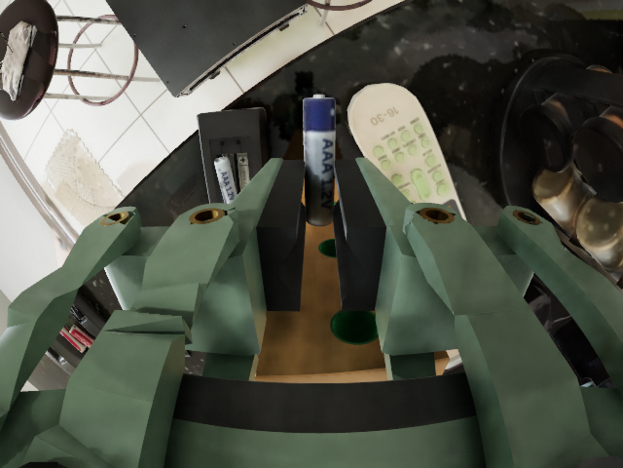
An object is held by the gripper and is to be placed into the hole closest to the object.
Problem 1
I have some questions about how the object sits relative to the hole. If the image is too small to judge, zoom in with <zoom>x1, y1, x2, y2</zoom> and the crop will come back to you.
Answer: <zoom>220, 110, 410, 300</zoom>
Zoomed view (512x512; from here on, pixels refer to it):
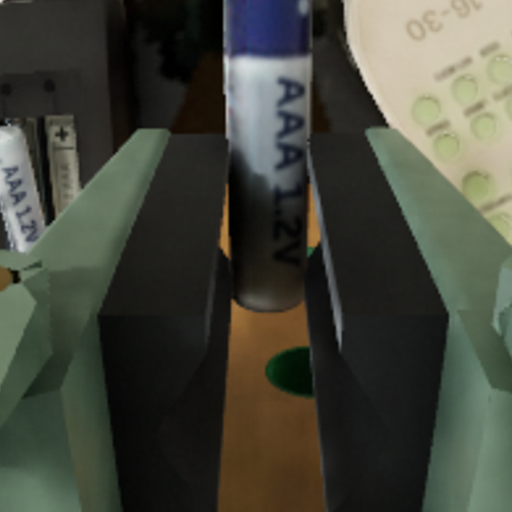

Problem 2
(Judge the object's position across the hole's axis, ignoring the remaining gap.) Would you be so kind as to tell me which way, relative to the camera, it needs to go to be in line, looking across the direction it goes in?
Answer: Away from the camera

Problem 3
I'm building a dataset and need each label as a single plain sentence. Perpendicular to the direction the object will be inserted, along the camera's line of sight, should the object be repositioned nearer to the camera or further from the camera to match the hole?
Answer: It should be repositioned further from the camera.

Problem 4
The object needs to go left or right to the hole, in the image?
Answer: Right

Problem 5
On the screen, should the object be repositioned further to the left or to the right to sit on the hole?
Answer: It should be repositioned further to the right.

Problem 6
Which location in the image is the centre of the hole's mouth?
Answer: (315, 370)

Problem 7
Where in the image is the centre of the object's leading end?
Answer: (268, 299)

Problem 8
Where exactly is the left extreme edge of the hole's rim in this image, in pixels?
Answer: (269, 369)

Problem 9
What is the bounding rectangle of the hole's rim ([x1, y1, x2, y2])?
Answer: [270, 348, 360, 395]

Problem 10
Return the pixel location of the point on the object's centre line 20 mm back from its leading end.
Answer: (268, 155)

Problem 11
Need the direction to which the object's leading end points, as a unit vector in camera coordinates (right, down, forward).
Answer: [0.01, 0.87, 0.49]

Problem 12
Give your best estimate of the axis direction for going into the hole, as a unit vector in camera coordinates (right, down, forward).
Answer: [0.01, 0.87, 0.48]

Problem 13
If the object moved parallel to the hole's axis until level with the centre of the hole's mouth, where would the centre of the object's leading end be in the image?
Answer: (267, 379)

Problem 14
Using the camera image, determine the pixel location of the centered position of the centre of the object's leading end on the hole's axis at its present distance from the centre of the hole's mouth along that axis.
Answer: (318, 292)
